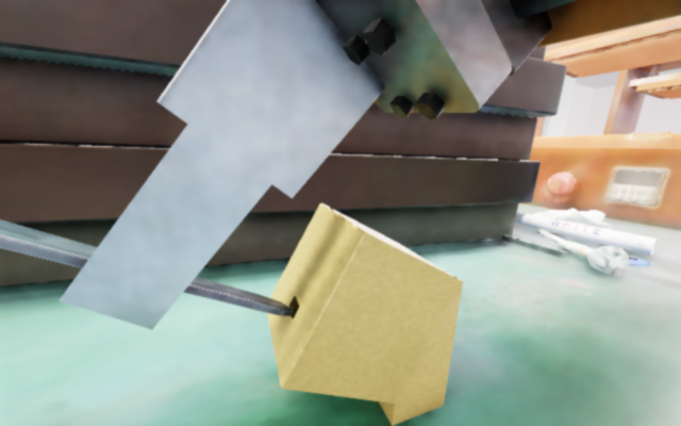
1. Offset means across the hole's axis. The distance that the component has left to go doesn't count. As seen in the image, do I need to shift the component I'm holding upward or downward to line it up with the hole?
upward
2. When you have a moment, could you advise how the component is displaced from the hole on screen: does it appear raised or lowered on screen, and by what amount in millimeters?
Lowered, 1.5 mm
